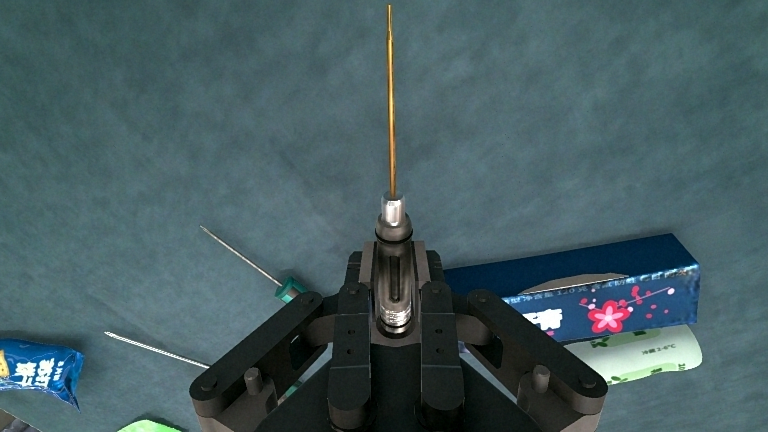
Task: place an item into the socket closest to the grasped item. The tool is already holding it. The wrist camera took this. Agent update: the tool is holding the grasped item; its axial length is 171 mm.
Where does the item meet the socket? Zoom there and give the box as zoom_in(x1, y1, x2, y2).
zoom_in(320, 220, 460, 360)
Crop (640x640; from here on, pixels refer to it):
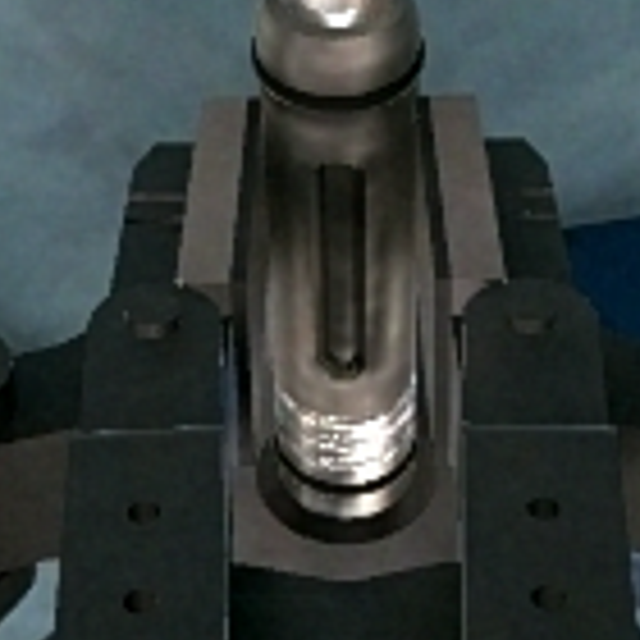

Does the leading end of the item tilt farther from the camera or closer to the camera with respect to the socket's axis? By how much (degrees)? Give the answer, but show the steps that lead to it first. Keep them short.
Leading end at [346, 469]
50 mm back along its center line: [340, 183]
If it were straight, that would be at [339, 165]
The difference has a component of 17.1 px closer to the camera
At about 5.62 px/mm, that's 17.1 / 5.62 = 3.0 mm
Its rear end leans asin(3.0 / 50) = 3° that way, so its leading end points farther from the camera
Answer: farther, 3°

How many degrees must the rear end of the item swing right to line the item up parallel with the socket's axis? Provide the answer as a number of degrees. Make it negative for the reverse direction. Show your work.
Leading end at [346, 469]
50 mm back along its center line: [340, 183]
If it were straight, that would be at [339, 165]
The difference has a component of 0.8 px right
At about 8.81 px/mm, that's 0.8 / 8.81 = 0.1 mm
Its rear end leans asin(0.1 / 50) = 0° that way
Answer: 0

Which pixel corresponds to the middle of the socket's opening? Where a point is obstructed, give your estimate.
[346, 471]

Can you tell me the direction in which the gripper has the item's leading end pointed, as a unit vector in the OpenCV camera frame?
[0.03, 0.80, 0.60]

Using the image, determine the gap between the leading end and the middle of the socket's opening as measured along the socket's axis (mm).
1.1 mm

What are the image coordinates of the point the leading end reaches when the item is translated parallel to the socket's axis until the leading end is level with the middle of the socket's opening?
[346, 475]

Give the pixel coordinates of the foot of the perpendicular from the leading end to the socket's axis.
[346, 465]
